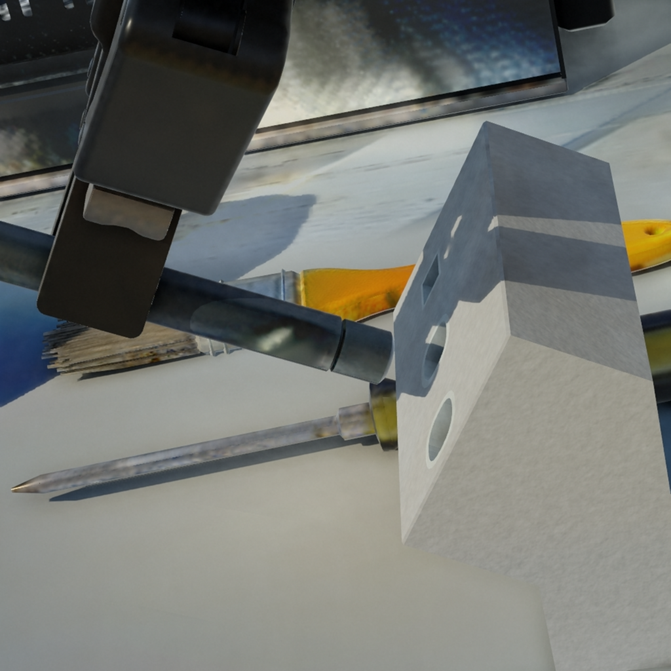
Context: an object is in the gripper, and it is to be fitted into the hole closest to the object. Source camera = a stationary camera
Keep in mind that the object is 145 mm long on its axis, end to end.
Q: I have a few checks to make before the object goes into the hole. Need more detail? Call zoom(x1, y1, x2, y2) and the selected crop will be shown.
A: zoom(230, 200, 510, 480)
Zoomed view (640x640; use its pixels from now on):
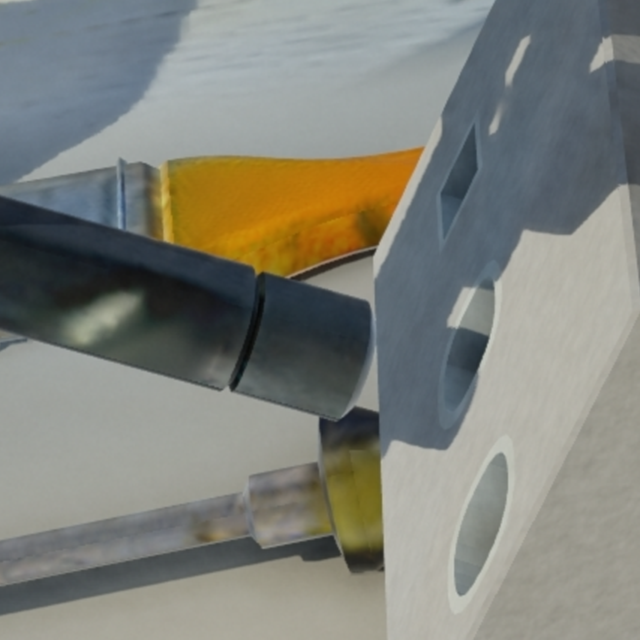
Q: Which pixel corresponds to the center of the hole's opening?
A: (469, 344)
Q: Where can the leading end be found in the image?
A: (362, 363)
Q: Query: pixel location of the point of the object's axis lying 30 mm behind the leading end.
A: (49, 277)
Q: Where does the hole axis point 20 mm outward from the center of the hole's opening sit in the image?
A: (270, 280)
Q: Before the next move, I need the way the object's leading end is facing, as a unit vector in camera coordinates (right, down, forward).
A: [0.95, 0.26, 0.17]
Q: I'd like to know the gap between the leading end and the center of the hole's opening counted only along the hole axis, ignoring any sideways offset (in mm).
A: 11.1 mm
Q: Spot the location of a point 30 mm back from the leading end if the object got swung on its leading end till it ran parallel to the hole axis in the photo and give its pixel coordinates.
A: (54, 265)
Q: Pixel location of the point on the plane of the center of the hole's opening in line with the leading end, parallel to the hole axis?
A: (474, 399)
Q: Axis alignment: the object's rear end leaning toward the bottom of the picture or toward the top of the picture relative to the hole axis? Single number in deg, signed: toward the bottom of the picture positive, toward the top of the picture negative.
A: 2
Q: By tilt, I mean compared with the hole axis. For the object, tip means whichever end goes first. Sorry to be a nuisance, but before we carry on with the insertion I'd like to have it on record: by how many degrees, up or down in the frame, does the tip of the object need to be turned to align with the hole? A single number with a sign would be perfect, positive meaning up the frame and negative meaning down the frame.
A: -2°
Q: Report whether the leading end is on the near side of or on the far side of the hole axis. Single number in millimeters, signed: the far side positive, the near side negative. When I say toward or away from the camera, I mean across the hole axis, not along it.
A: -8.3
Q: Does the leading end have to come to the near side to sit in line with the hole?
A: No
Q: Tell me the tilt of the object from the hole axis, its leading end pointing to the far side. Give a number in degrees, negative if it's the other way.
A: -2
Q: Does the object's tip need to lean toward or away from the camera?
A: It needs to lean away from the camera.
